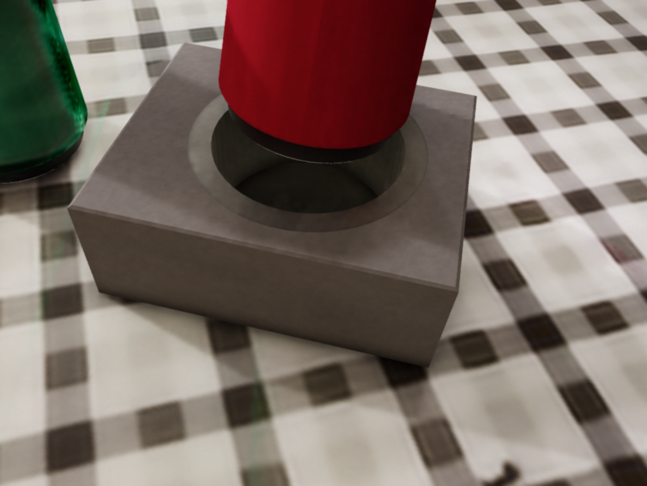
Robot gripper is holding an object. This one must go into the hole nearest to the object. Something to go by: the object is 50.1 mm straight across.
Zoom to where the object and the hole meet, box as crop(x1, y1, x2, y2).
crop(130, 0, 470, 340)
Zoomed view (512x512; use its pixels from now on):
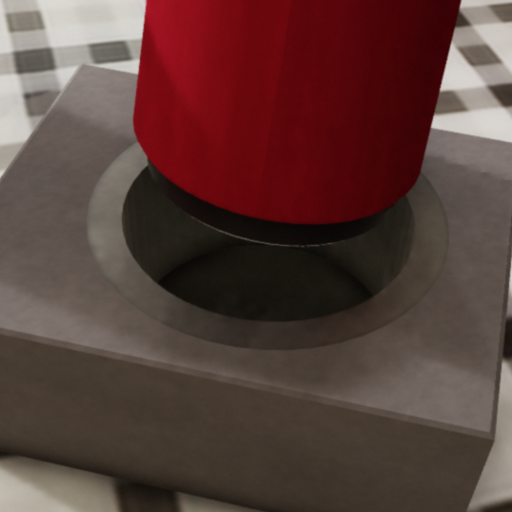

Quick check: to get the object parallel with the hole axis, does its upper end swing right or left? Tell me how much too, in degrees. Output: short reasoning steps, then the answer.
Lower end at (273, 172)
20 mm back along its center line: (291, 68)
If it were straight, that would be at (278, 73)
The difference has a component of 12.5 px right
At about 6.13 px/mm, that's 12.5 / 6.13 = 2.0 mm
Its upper end leans asin(2.0 / 20) = 6° that way, so its lower end points left
Final answer: 6° left

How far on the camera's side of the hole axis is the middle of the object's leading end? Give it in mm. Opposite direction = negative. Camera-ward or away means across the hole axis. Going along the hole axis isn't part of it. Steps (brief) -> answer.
Lower end at (273, 172), hole at (269, 214)
Gap along the axis ≈ 3.9 mm
Pushed straight in, it lands at (272, 190)
Its miss has a component of 24.5 px farther from the camera
Scale that way ≈ 3.59 px/mm
Offset = 24.5 / 3.59 = 6.8 mm
Final answer: -6.8

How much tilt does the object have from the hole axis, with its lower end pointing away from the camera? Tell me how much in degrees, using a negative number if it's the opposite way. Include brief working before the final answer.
If it were straight, the object would be seen about 52° from end-on
It's seen about 58° from end-on
Its upper end leans 58 - 52 = 6° farther from the camera, so its lower end points closer to the camera
Final answer: -6
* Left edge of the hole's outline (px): (123, 205)
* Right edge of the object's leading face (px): (394, 191)
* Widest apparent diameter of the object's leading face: 251 px
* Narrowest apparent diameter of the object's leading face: 135 px
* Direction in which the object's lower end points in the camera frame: [-0.16, 0.71, 0.69]
